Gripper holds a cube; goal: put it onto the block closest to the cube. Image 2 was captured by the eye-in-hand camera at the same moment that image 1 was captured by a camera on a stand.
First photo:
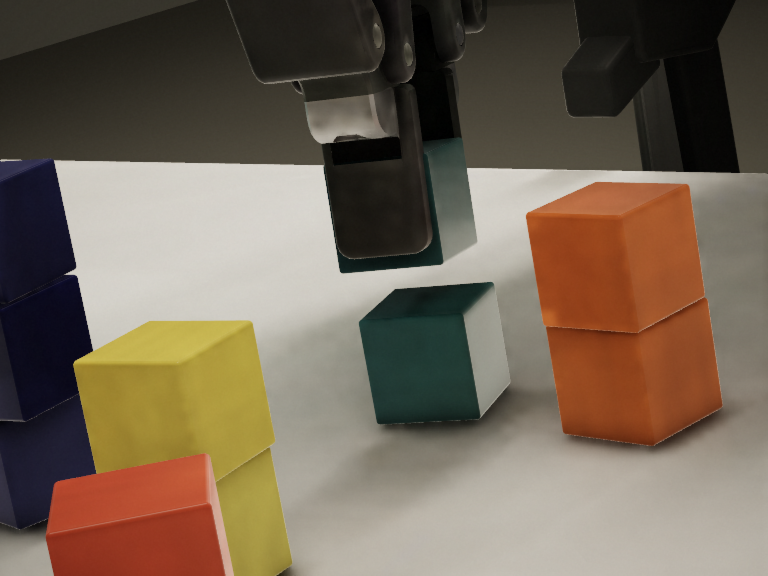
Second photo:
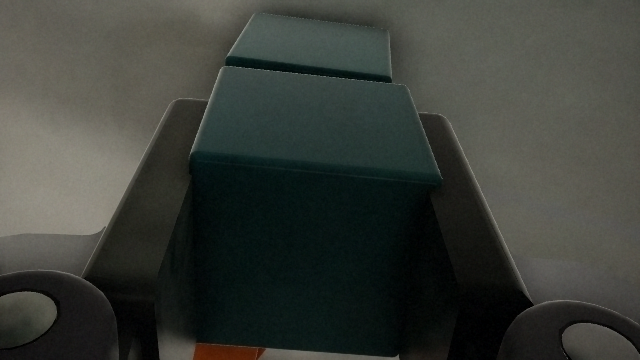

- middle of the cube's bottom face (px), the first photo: (409, 259)
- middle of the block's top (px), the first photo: (426, 300)
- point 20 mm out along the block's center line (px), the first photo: (412, 217)
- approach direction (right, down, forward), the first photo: [0.17, 0.95, 0.25]
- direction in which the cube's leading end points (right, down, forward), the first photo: [0.15, 0.97, 0.16]
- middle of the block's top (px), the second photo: (300, 142)
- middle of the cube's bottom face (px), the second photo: (305, 157)
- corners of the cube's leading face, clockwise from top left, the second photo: (220, 63), (409, 83), (378, 236), (214, 222)
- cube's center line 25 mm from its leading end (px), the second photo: (304, 266)
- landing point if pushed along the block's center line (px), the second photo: (311, 127)
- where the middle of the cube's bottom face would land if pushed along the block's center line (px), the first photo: (417, 299)
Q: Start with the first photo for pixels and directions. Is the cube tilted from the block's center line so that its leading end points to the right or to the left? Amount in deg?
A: left, 1°
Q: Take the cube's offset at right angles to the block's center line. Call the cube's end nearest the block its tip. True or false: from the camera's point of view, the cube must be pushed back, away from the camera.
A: False
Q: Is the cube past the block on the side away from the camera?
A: Yes
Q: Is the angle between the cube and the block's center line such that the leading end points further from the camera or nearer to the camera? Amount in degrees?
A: nearer, 5°
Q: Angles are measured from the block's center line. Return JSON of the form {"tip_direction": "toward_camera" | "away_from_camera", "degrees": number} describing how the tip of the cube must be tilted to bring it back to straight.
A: {"tip_direction": "away_from_camera", "degrees": 5}
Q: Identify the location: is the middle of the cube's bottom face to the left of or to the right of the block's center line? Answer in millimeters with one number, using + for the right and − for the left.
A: -2.2
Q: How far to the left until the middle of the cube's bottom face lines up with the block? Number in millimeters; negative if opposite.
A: -2.2
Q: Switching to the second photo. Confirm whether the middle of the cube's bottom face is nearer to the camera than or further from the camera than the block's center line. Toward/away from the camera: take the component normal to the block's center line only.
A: nearer
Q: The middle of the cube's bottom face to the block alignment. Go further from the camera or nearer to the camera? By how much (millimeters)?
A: further, 3.0 mm
